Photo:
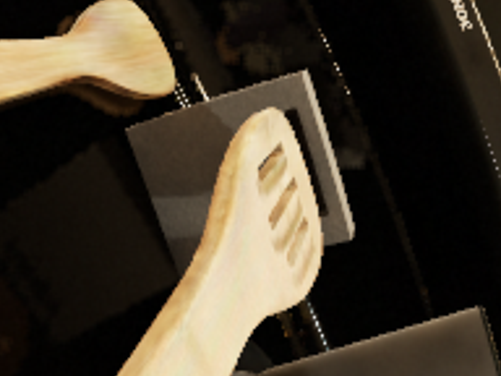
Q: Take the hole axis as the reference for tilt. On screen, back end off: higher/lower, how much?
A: Lower, 4°
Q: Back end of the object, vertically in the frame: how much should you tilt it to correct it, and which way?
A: 4°, up
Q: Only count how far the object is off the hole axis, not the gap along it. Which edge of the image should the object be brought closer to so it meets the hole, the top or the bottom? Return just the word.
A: bottom
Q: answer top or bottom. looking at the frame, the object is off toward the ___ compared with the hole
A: top
